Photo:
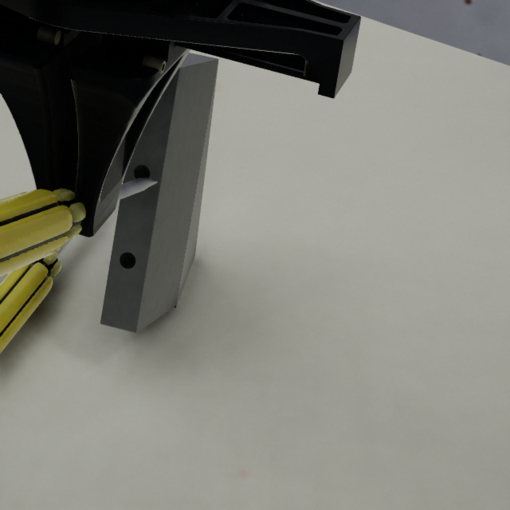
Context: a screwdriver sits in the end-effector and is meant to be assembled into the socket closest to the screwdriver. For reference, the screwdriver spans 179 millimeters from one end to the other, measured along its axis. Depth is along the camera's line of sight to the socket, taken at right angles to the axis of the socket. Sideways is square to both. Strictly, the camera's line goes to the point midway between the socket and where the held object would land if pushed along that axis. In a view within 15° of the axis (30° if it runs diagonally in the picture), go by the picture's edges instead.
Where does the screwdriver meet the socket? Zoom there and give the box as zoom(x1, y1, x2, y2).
zoom(100, 120, 200, 220)
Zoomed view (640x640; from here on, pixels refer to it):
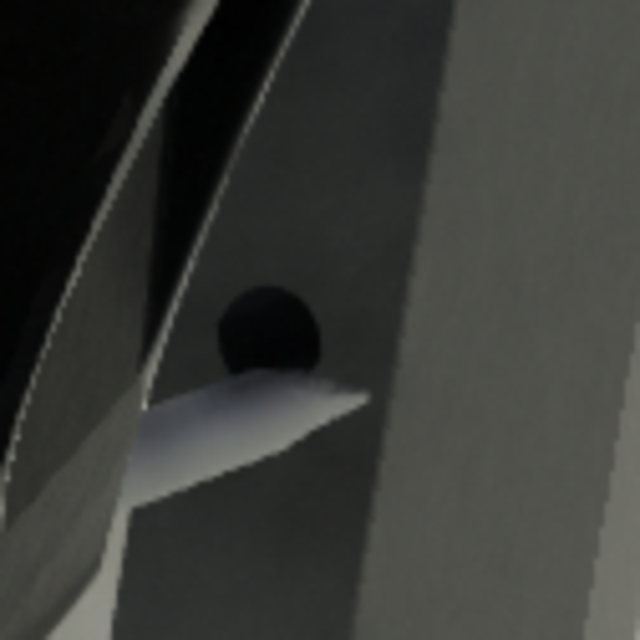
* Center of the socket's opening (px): [269, 340]
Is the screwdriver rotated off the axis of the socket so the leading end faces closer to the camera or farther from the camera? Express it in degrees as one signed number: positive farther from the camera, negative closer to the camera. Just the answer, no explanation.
1
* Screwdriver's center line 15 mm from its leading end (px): [247, 417]
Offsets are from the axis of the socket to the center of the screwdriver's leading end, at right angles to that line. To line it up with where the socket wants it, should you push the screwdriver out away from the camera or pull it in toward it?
Push out
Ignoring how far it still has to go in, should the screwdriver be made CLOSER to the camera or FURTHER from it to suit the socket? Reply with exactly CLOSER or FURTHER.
FURTHER
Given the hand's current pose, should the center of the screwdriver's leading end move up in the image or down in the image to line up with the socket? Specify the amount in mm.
4.0 mm up
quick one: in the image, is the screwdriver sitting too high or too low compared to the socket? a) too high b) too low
b
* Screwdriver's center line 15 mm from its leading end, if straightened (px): [245, 422]
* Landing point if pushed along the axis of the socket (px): [375, 366]
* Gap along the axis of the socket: 8.8 mm
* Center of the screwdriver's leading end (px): [328, 386]
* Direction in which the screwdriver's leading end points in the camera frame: [0.25, -0.16, 0.95]
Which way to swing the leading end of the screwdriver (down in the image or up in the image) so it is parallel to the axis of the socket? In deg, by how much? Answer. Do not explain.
1° up
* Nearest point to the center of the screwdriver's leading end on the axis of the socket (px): [221, 359]
